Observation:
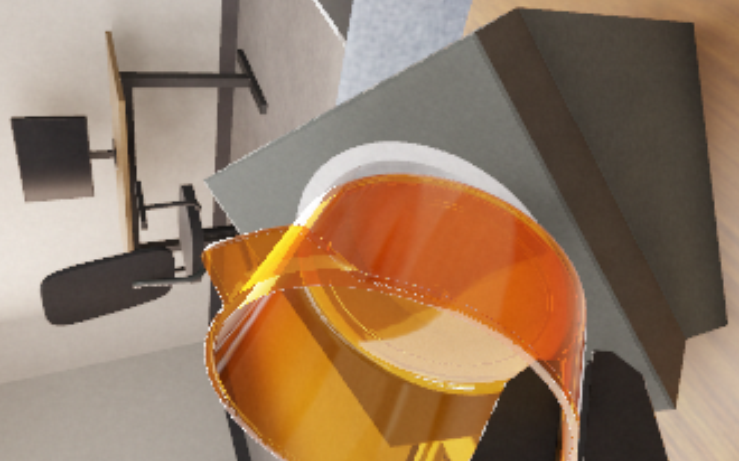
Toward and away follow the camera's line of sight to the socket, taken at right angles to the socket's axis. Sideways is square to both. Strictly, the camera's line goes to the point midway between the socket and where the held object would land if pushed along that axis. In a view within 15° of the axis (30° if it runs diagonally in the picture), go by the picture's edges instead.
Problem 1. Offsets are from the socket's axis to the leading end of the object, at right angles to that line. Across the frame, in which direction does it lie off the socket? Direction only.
right
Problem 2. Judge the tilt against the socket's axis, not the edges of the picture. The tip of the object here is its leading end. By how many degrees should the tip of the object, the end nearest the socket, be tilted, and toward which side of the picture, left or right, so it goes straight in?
12° to the right
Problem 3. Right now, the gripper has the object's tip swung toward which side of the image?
Left
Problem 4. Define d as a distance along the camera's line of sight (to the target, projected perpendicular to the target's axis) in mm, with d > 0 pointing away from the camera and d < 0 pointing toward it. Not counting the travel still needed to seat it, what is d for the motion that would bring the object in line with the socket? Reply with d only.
22
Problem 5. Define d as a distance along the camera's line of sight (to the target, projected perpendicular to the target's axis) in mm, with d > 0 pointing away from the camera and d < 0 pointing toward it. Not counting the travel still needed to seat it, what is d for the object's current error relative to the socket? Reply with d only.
-22
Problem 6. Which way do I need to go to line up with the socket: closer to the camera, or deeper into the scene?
Deeper into the scene.
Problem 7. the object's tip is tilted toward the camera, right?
yes
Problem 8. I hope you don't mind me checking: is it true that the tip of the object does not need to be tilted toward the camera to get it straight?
Yes
